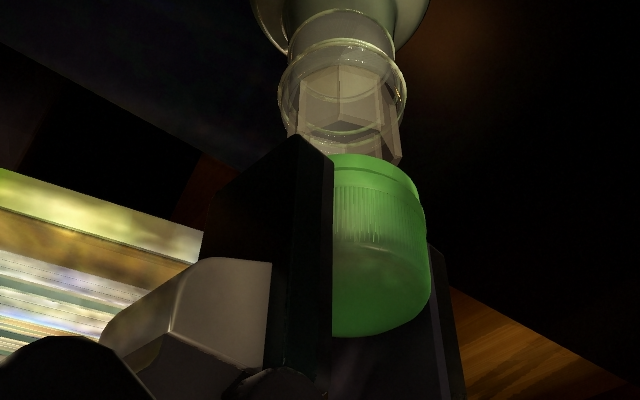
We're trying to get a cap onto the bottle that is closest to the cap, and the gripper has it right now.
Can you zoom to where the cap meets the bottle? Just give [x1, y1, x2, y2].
[180, 40, 480, 340]
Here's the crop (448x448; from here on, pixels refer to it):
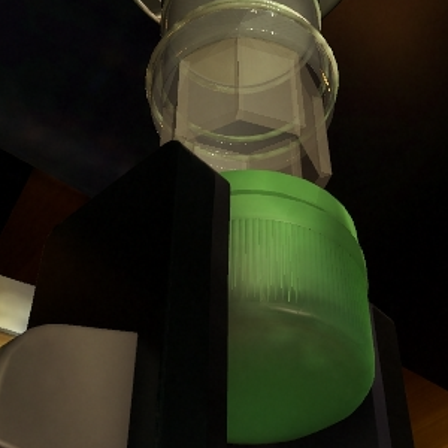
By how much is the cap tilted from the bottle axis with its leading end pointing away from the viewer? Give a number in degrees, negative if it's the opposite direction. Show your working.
If it were straight, the cap would be seen about 47° from end-on
It's seen about 48° from end-on
Its tail end leans 48 - 47 = 1° away from the viewer, so its leading end points toward the viewer
Answer: -1
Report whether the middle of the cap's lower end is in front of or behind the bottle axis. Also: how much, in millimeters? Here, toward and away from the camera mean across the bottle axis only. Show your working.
Leading end at (247, 248), bottle at (243, 179)
Gap along the axis ≈ 8.5 mm
Pushed straight on, it lands at (246, 197)
Its miss has a component of 18.7 px away from the viewer
Scale that way ≈ 6.1 px/mm
Offset = 18.7 / 6.1 = 3.1 mm
Answer: 3.1 mm behind
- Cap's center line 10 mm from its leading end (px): (248, 317)
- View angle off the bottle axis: 42°
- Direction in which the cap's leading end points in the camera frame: [0.02, -0.74, 0.68]
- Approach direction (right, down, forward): [0.01, -0.72, 0.69]
